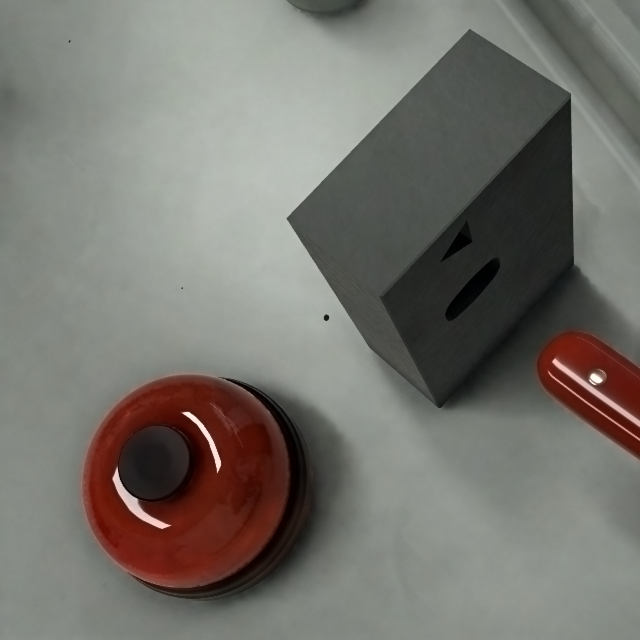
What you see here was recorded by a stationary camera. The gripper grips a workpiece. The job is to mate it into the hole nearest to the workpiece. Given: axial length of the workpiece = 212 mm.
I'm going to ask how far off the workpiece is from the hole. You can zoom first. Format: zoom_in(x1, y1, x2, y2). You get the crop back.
zoom_in(330, 180, 640, 490)
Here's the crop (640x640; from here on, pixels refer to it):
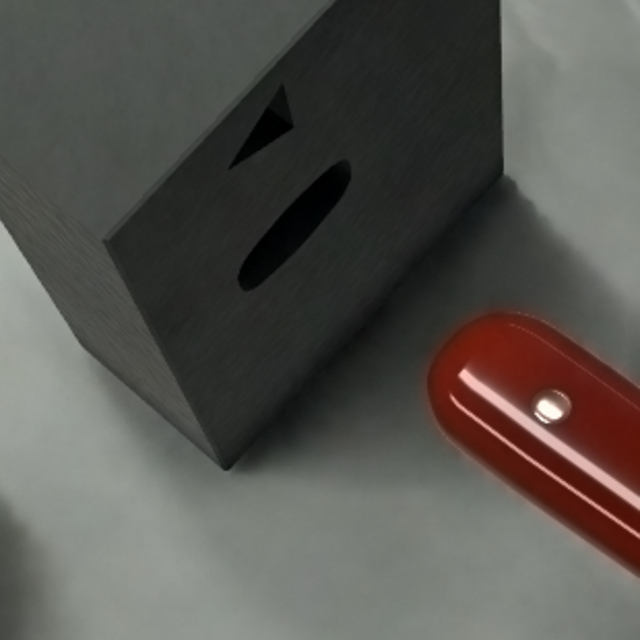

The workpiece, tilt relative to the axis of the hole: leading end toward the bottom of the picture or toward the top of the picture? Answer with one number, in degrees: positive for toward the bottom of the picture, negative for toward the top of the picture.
2

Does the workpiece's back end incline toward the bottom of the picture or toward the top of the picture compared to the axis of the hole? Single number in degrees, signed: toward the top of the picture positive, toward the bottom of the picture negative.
2

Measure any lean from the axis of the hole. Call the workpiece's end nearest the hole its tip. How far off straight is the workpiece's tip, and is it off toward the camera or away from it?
9°, away from the camera

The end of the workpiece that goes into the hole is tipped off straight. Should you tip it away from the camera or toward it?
toward
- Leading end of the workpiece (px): (447, 345)
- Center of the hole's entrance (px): (295, 226)
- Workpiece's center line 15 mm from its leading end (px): (543, 415)
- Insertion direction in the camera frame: [-0.68, -0.60, 0.41]
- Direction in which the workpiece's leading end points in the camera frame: [-0.63, -0.54, 0.56]
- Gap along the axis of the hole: 25.1 mm
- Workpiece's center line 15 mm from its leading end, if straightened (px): (544, 422)
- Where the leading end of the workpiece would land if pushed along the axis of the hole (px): (295, 226)
